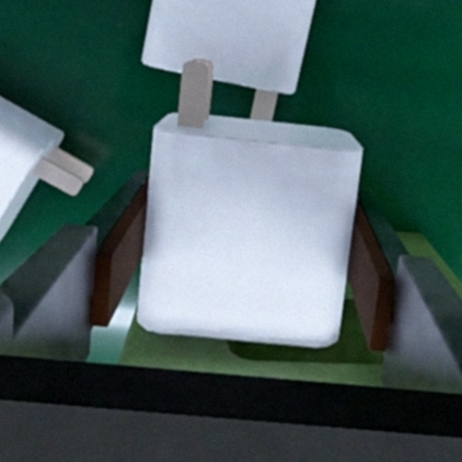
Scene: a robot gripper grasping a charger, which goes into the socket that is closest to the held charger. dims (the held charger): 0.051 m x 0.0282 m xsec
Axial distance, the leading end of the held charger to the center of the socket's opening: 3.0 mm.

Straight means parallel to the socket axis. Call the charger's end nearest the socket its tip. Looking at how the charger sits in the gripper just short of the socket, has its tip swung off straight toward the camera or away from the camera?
Its tip has swung 3° toward the camera.

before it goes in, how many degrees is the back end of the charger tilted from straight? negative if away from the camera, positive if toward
-3°

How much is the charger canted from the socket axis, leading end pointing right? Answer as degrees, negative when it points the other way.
-1

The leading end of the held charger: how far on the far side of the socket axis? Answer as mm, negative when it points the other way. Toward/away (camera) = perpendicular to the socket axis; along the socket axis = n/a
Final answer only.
-2.3

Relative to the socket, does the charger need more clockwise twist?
No.

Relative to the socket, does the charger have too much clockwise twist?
Yes.

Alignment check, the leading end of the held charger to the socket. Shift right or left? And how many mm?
Right, 22.7 mm

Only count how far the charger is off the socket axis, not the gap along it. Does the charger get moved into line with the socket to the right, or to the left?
right

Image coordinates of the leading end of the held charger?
(239, 312)

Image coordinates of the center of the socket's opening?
(323, 327)

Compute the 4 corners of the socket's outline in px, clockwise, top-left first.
(228, 294), (401, 301), (437, 366), (226, 360)

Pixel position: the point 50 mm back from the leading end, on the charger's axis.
(259, 127)

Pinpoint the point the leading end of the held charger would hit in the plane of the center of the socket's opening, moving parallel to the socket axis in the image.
(238, 322)
